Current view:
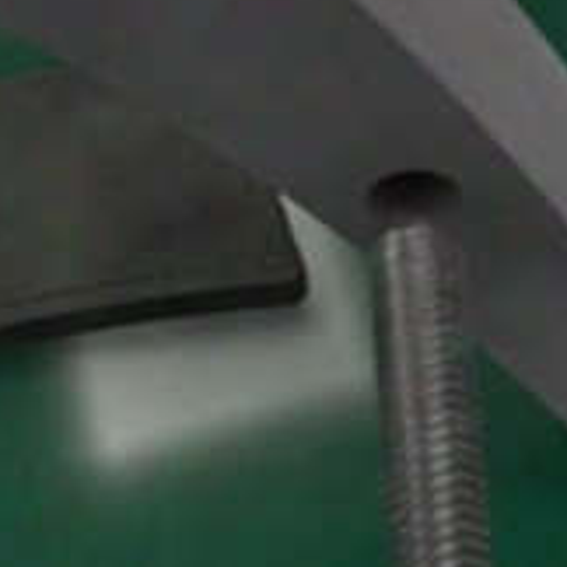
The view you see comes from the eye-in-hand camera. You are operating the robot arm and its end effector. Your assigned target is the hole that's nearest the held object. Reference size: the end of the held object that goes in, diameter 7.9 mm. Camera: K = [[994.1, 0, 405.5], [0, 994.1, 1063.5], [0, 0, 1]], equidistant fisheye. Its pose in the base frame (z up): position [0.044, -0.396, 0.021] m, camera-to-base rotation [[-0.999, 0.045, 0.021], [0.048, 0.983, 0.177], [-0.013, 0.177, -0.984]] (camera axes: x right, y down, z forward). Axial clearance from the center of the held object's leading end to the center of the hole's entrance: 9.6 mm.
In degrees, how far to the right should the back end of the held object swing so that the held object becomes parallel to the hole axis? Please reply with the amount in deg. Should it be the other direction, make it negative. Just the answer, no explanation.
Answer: -1
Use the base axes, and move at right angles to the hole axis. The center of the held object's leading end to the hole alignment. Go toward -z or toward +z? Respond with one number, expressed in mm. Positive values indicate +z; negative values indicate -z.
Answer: -3.3
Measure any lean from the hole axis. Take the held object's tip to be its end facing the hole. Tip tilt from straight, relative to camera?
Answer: 3° away from the camera.
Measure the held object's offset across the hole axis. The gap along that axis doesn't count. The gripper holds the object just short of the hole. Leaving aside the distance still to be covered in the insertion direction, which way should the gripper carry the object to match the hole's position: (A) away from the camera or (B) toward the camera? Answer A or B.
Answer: A
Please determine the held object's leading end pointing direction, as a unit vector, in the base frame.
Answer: [0.01, -1.00, -0.06]
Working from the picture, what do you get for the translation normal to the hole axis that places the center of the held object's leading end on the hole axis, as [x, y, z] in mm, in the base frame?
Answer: [-0.3, 0.0, -3.3]
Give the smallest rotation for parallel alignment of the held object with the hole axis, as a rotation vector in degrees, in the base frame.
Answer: [-3, 0, 0]
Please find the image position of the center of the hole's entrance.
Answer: (413, 197)
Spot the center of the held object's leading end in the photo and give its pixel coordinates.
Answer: (416, 254)
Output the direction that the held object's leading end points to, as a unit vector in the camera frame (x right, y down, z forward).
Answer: [-0.06, -0.99, -0.12]
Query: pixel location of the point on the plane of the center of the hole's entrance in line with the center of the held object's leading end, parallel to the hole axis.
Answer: (410, 177)
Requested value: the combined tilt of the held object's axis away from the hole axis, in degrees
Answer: 4°
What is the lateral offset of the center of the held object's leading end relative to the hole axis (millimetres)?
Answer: 3.3 mm
